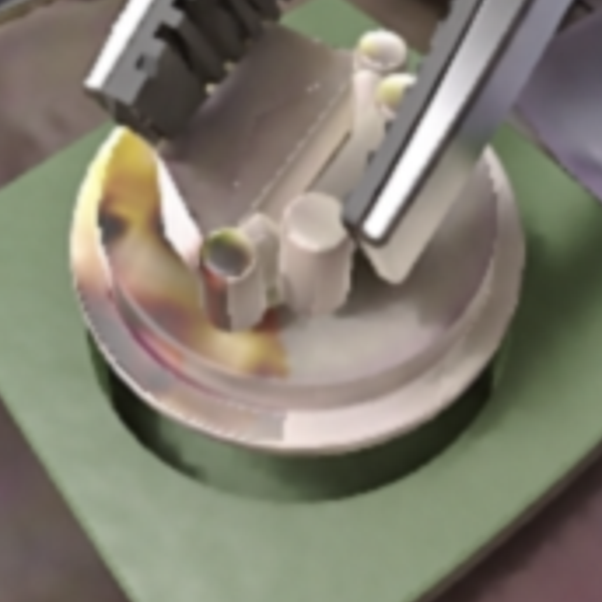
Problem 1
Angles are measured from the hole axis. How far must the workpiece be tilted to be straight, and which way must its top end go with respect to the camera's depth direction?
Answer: 4.5 degrees, top end away from the camera
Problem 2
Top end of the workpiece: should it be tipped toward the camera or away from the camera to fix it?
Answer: away
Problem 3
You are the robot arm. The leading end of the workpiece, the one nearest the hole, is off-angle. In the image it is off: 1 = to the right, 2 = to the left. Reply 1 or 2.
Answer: 2
